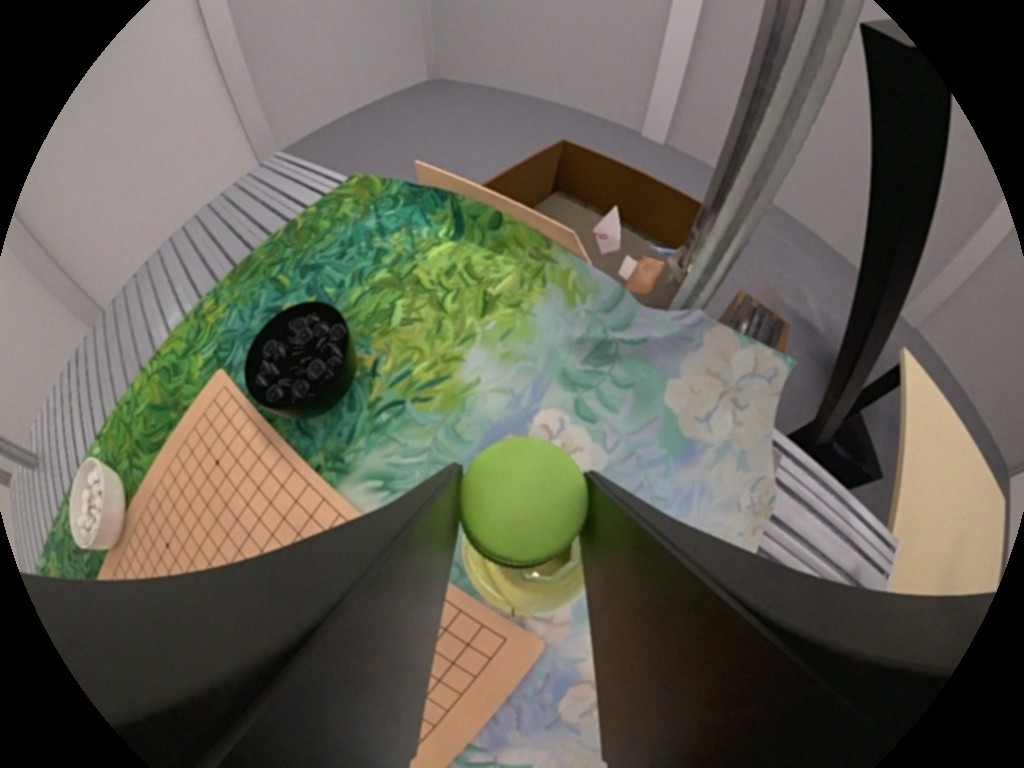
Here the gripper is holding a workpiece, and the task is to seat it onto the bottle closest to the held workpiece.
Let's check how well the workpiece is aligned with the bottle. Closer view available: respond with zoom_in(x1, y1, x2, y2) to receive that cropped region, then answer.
zoom_in(410, 380, 630, 600)
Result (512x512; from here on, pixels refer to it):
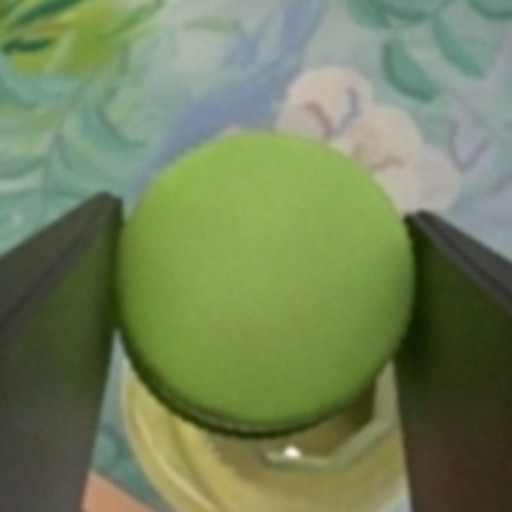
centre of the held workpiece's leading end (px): (255, 300)
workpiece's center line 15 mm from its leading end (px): (264, 282)
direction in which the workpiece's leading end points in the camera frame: [-0.04, 0.45, 0.89]
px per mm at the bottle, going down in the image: 7.2

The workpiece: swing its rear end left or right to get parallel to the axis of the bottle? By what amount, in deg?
left, 1.4 deg

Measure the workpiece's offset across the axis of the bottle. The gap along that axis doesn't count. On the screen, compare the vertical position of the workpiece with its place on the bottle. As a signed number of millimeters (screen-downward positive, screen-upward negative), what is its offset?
-10 mm
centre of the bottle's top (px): (315, 383)

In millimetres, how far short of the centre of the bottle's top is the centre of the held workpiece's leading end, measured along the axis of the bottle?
Hard to tell when looking along the axis: probably 11 to 24 mm. A side view would settle it.
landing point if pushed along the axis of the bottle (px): (251, 313)
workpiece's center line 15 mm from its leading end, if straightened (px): (260, 284)
